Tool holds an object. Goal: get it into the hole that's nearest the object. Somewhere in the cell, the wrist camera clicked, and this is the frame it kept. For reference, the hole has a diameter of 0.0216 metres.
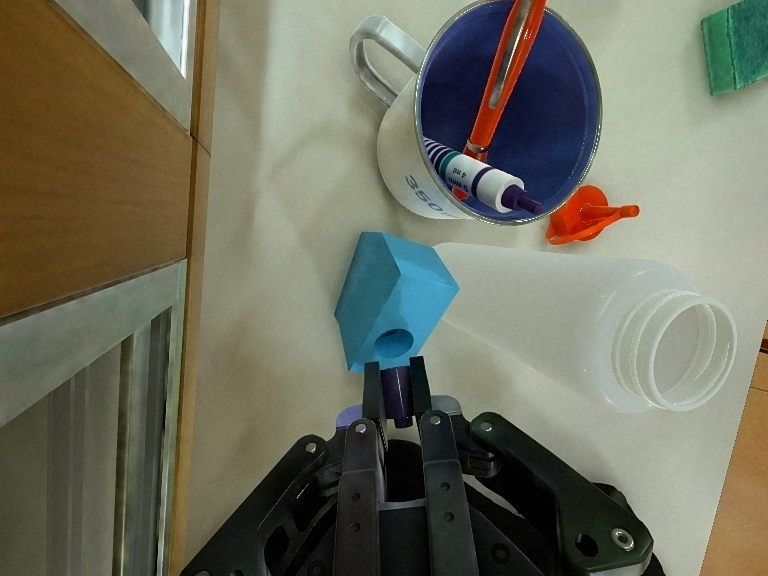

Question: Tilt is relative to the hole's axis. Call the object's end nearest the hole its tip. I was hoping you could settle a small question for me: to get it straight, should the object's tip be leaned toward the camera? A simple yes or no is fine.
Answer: No
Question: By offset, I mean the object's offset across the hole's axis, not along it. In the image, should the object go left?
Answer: No
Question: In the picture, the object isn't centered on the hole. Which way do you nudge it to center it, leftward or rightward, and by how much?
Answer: Rightward, 3 mm
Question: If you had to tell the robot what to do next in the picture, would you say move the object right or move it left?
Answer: I'd say move it right.
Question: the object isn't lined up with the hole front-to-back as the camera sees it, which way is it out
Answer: back, away from the camera
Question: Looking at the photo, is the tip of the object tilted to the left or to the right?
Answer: To the right.
